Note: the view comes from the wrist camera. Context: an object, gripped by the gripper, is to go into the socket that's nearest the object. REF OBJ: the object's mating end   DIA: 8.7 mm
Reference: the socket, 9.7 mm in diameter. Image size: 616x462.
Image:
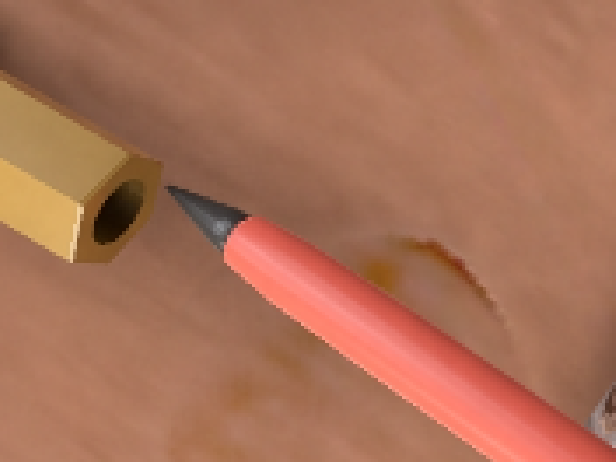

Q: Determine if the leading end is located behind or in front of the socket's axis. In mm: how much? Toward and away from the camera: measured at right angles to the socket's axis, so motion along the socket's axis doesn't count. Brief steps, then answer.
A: Leading end at [167, 186], socket at [119, 211]
Gap along the axis ≈ 2.9 mm
Pushed straight in, it lands at [148, 175]
Its miss has a component of 4.4 px away from the viewer
Scale that way ≈ 3.58 px/mm
Offset = 4.4 / 3.58 = 1.2 mm
So: 1.2 mm behind

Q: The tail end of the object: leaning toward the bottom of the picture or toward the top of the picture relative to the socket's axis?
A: down

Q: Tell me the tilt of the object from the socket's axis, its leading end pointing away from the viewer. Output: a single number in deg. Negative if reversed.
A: 10
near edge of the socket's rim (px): [103, 203]
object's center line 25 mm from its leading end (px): [310, 285]
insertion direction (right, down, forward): [-0.87, -0.49, 0.09]
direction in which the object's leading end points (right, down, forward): [-0.82, -0.51, 0.27]
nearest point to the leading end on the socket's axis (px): [138, 222]
